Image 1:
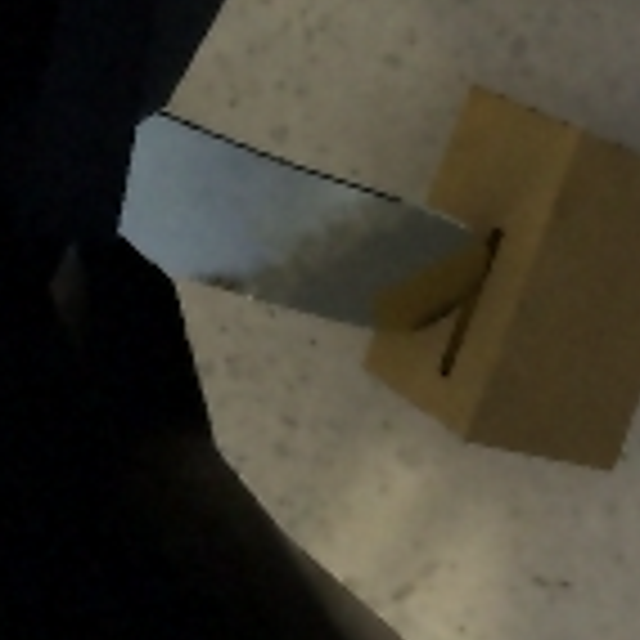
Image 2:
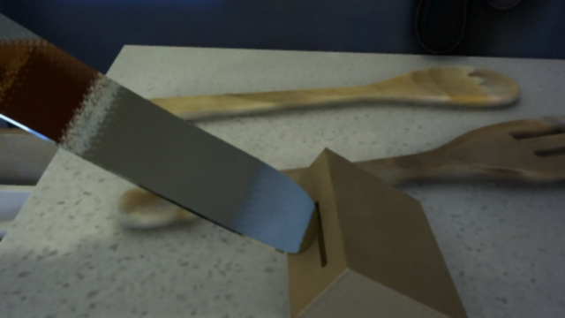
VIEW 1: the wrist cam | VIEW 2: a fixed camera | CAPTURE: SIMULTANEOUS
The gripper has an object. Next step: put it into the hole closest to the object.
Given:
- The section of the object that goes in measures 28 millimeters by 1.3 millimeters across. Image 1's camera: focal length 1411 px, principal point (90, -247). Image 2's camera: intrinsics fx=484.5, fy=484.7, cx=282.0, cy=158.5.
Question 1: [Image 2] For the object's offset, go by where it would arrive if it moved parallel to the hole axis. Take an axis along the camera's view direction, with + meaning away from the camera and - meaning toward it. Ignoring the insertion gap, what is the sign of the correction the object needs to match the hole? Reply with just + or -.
-

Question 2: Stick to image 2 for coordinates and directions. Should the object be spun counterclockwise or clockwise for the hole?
Counterclockwise
